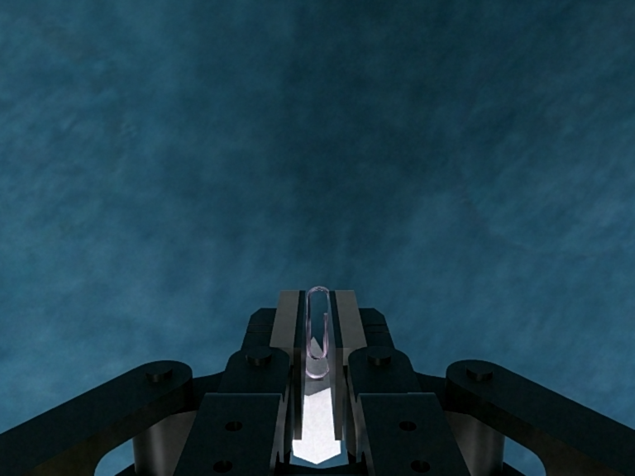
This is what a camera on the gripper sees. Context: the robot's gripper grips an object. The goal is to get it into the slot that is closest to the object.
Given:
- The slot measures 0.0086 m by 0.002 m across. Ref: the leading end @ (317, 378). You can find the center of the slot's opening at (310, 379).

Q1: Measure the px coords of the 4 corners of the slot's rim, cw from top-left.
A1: (295, 378), (324, 376), (324, 380), (295, 382)

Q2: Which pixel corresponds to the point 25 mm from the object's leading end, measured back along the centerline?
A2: (317, 299)

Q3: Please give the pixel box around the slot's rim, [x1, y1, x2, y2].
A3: [295, 376, 324, 382]

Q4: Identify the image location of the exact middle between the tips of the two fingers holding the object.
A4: (317, 335)

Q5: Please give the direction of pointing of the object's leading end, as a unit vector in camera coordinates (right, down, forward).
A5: [0.00, 0.93, 0.37]

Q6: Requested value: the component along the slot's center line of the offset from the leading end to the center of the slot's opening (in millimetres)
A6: 3.6 mm

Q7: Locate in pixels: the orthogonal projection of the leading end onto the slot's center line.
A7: (308, 369)

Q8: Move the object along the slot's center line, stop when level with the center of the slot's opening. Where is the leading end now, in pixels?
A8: (318, 388)

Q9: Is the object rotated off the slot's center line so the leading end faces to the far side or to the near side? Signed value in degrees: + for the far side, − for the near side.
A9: 0.8

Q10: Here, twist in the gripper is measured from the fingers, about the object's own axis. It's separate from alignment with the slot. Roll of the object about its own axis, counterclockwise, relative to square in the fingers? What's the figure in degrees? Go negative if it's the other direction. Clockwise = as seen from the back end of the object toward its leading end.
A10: 0.9

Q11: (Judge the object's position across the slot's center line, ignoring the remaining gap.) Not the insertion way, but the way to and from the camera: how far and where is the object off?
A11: 5.0 mm too close to the camera

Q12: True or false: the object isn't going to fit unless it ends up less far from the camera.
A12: False

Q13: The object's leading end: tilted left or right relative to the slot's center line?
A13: Left

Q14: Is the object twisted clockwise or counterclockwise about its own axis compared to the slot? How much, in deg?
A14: Counterclockwise, 3.4 degrees
